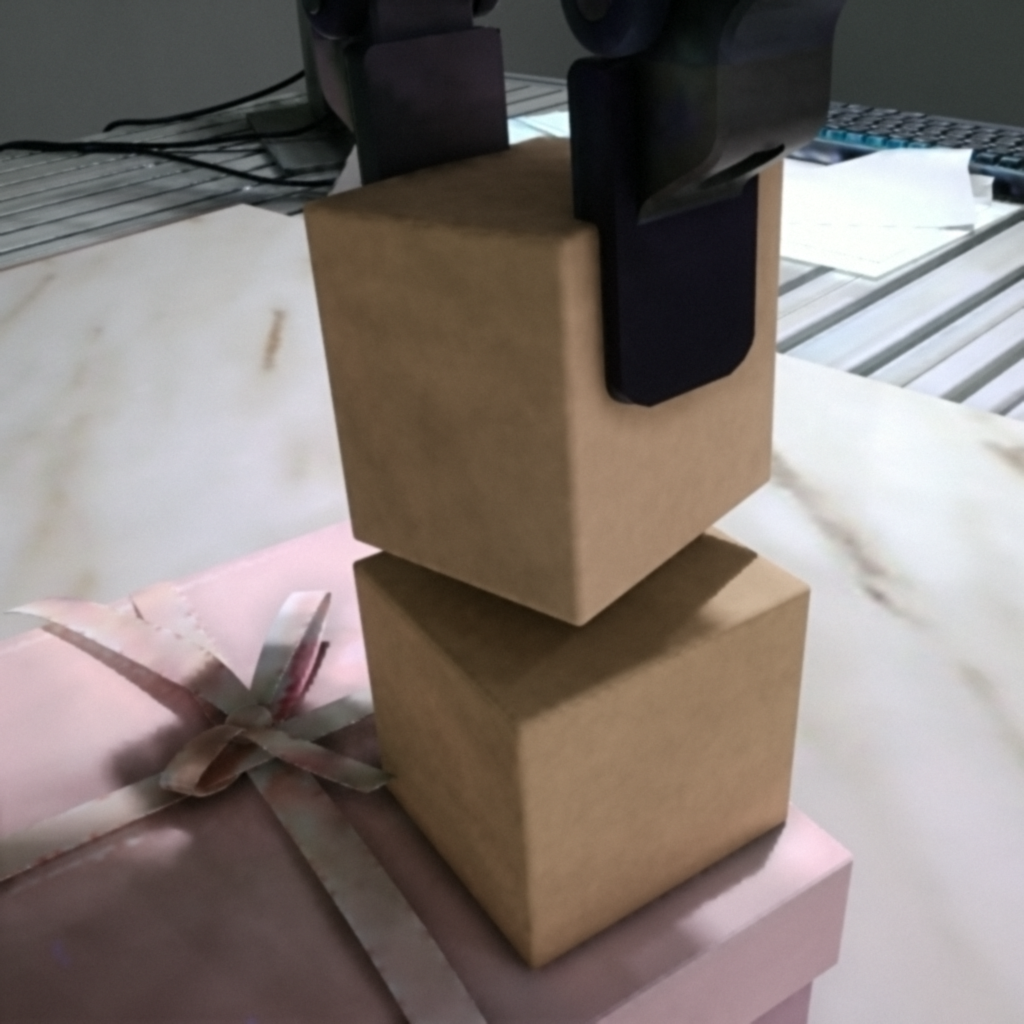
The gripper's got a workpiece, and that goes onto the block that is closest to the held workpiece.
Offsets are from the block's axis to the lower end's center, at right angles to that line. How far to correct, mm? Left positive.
-0.8 mm

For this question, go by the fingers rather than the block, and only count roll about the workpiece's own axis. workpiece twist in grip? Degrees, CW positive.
-13°

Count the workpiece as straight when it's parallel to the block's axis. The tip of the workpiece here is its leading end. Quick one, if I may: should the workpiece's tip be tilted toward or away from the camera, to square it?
Away

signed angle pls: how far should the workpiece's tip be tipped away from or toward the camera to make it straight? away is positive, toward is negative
+3°

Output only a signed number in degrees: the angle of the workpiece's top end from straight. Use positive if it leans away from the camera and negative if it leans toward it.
3

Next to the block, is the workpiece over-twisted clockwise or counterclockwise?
counterclockwise

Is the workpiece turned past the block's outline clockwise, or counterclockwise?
counterclockwise
